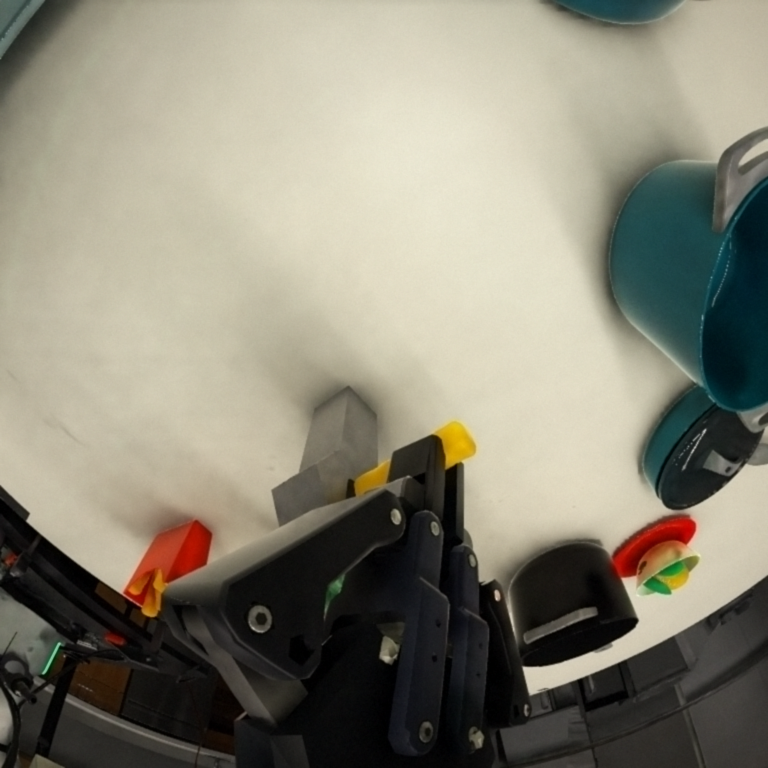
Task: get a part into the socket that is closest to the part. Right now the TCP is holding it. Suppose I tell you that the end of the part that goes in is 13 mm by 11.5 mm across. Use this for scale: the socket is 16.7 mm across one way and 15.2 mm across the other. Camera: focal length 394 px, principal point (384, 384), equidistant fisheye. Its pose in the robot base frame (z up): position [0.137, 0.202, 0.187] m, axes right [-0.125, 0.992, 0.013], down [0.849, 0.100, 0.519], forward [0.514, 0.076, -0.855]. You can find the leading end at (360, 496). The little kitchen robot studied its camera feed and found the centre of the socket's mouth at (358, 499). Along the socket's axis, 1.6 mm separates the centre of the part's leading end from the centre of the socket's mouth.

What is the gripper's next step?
Roll the part 17 deg clockwise, as seen from its rear end. Then guide it straight in.
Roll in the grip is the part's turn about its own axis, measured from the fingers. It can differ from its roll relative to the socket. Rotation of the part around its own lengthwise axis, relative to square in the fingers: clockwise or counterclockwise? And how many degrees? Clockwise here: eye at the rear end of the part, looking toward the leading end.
18 deg counterclockwise
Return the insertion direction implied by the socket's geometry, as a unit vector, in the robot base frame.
[0.70, -0.71, 0.00]
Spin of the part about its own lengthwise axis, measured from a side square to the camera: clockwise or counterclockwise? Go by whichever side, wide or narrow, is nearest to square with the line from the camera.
clockwise
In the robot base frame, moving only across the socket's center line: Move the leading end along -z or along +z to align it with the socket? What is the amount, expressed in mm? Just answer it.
0.5 mm +z
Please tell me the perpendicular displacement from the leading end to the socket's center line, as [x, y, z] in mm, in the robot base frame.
[0.2, 0.2, 0.5]
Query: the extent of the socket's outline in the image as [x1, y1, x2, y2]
[345, 475, 369, 523]
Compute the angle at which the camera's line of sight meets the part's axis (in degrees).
62
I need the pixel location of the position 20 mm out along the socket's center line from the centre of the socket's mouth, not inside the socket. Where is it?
(396, 478)
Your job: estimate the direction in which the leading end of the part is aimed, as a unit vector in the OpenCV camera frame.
[-0.79, 0.54, 0.29]
